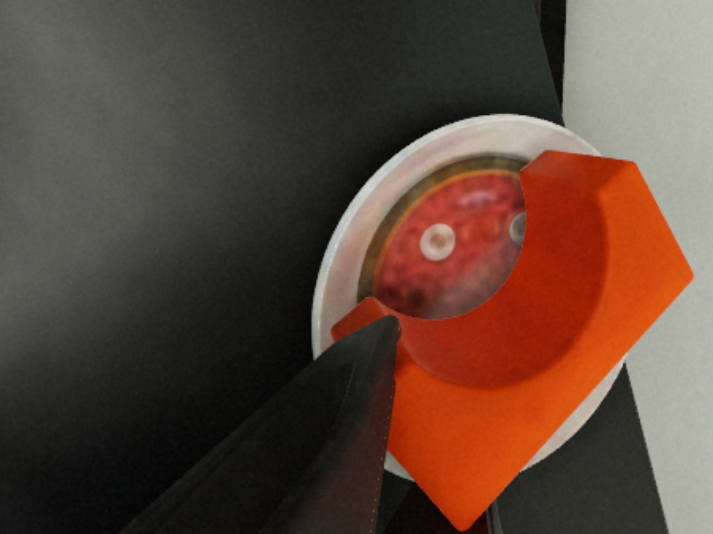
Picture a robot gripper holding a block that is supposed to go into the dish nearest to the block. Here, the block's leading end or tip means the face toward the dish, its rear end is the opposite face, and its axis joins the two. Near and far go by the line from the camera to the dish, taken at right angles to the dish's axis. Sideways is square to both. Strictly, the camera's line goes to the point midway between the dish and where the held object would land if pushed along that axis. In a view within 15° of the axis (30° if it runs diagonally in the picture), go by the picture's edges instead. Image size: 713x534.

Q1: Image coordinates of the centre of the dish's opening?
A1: [505, 300]
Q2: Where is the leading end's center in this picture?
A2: [480, 278]
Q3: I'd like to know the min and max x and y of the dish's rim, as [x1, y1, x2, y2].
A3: [324, 125, 639, 478]
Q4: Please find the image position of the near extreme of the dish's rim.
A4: [366, 201]
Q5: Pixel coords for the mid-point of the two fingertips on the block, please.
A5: [414, 402]
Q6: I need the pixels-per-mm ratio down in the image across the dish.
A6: 4.4
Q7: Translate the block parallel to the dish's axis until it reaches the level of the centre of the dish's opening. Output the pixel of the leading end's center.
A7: [475, 275]
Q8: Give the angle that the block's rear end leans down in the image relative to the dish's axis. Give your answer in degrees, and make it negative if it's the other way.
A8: 1
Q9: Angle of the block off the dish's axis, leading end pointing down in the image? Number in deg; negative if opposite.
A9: -1
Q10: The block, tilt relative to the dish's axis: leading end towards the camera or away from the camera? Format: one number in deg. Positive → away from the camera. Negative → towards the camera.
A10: 0
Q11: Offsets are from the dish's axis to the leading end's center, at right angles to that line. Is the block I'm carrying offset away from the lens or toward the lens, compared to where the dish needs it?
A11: It's offset toward the lens.
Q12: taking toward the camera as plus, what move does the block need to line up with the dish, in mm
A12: -11 mm
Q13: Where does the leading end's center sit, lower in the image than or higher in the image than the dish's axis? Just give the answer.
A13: Higher
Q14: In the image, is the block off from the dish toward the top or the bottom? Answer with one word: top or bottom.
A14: top
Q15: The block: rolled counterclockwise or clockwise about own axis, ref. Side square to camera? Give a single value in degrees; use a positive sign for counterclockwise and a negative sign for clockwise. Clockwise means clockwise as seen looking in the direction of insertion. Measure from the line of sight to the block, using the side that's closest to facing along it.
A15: -16
